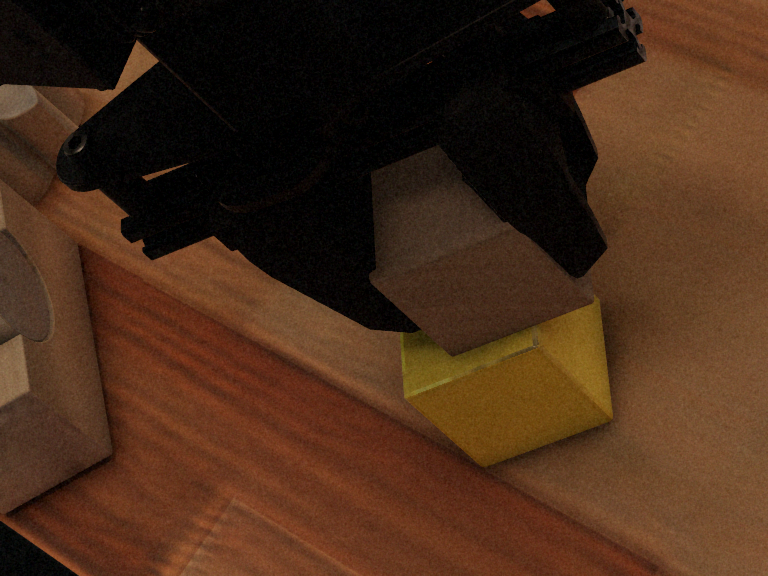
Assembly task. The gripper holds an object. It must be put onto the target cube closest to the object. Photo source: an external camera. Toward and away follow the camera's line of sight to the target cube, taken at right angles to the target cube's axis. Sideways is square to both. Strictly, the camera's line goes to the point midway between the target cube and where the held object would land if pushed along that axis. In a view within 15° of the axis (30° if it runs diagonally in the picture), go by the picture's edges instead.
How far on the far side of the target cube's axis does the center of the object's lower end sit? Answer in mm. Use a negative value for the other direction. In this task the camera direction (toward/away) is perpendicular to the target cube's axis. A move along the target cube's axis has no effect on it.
-2.4
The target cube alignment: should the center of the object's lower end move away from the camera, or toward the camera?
Away
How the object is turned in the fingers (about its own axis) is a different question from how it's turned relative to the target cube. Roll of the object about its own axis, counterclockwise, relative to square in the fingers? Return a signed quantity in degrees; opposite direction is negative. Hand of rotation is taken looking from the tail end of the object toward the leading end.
+1
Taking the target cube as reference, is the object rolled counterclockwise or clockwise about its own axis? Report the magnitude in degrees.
0°
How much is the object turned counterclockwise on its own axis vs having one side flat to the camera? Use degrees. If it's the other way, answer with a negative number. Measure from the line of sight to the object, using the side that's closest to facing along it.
-31
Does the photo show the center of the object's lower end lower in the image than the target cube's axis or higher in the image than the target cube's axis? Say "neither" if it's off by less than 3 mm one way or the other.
Higher
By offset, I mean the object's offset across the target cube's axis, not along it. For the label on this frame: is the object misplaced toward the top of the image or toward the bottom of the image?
Top
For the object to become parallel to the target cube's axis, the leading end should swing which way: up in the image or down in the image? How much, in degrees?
0°
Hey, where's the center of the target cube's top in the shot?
(464, 310)
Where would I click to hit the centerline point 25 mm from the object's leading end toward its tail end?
(449, 200)
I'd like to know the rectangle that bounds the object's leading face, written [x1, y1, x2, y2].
[442, 177, 595, 359]
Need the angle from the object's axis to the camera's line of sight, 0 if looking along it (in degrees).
43°
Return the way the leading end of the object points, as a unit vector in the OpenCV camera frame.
[0.52, 0.47, 0.71]
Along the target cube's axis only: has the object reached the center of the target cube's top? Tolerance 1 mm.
Yes
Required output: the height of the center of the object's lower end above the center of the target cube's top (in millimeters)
0.3 mm
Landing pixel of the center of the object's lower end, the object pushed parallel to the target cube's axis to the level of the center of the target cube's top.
(517, 268)
